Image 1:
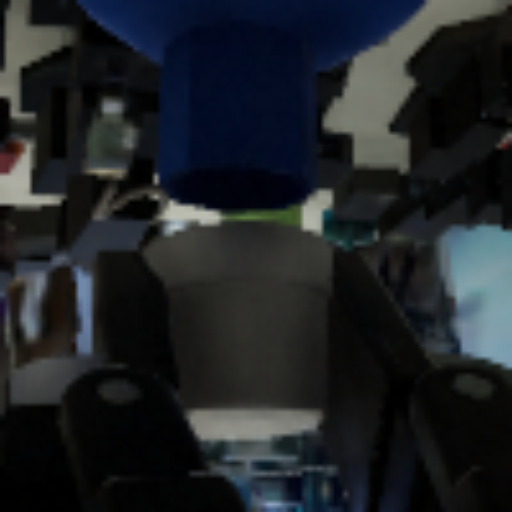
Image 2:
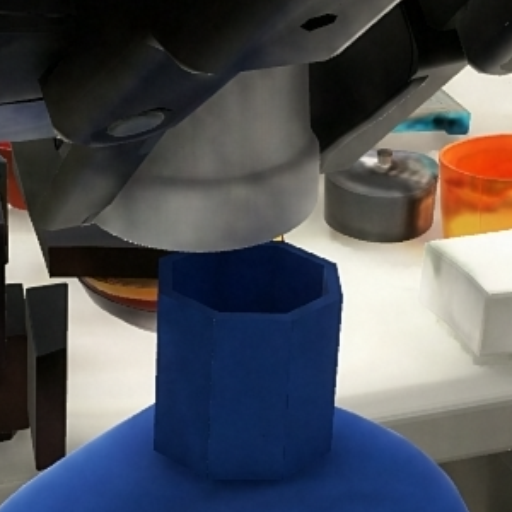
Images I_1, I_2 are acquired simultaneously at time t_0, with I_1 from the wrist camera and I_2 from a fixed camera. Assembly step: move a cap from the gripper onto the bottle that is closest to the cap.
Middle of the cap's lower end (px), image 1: (235, 254)
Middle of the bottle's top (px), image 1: (236, 189)
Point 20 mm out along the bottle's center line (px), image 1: (232, 344)
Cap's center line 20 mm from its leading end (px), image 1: (242, 401)
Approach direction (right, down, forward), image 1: [0.07, -0.97, 0.23]
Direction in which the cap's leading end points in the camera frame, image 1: [0.00, -0.96, 0.30]
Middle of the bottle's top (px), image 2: (250, 277)
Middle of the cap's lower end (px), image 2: (199, 193)
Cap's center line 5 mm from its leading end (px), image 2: (199, 151)
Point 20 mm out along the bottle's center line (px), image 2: (260, 95)
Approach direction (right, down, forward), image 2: [-0.09, 0.91, 0.42]
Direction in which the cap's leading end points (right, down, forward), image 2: [-0.06, 0.86, 0.50]
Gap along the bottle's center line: 5.5 mm
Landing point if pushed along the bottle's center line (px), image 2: (197, 240)
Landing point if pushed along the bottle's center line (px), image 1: (236, 214)
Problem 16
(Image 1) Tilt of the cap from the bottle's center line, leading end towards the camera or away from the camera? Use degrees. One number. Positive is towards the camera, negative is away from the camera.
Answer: -3
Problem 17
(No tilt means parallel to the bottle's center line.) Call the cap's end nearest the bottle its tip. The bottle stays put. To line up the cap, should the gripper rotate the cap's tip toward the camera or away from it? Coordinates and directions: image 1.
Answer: Rotate the tip 3° toward the camera.
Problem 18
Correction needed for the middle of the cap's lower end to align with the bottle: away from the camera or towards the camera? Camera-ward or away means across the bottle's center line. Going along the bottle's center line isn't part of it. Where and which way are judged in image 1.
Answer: Towards
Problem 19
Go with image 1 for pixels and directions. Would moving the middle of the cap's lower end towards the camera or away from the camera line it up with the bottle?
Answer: Towards
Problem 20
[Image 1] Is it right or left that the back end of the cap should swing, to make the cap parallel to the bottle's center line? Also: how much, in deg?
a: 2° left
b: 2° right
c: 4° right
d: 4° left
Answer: d
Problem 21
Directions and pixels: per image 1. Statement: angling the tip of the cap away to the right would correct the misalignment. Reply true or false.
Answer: true
